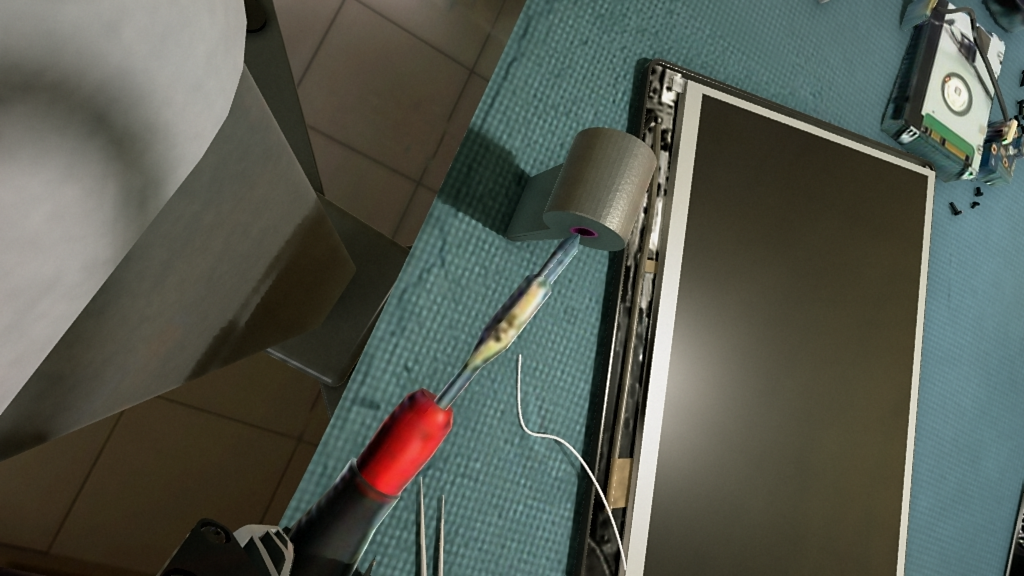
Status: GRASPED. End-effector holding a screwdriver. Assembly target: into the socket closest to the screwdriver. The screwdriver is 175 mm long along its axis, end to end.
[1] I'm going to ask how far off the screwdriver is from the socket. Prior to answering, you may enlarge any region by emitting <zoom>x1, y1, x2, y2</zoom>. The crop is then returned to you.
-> <zoom>520, 190, 630, 300</zoom>
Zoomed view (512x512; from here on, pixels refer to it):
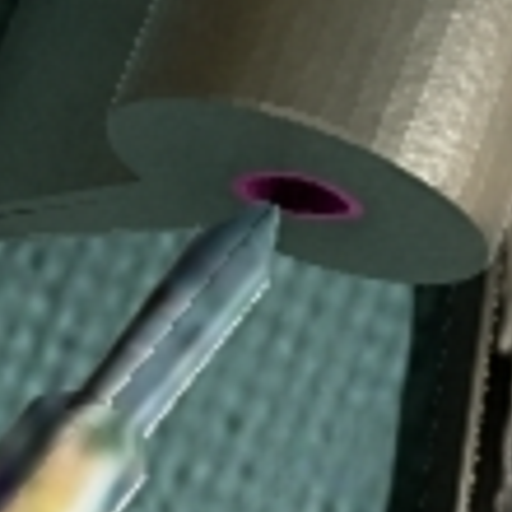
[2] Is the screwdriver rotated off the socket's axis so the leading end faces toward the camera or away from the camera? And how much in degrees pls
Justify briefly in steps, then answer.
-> If it were straight, the screwdriver would be seen about 72° from end-on
It's seen about 75° from end-on
Its rear end leans 75 - 72 = 3° away from the camera, so its leading end points toward the camera
Final answer: toward, 3 degrees
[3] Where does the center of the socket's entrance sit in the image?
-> (293, 196)
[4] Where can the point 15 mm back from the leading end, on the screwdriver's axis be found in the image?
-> (149, 367)
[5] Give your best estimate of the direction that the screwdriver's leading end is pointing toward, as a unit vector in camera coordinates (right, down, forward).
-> [0.59, -0.80, 0.07]
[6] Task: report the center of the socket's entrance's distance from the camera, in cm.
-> 15.5 cm
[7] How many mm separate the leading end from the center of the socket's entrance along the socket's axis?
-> 2.4 mm
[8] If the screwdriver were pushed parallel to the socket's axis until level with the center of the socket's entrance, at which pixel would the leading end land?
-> (281, 174)
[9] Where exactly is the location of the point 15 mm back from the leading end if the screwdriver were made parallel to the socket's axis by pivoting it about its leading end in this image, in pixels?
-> (196, 390)
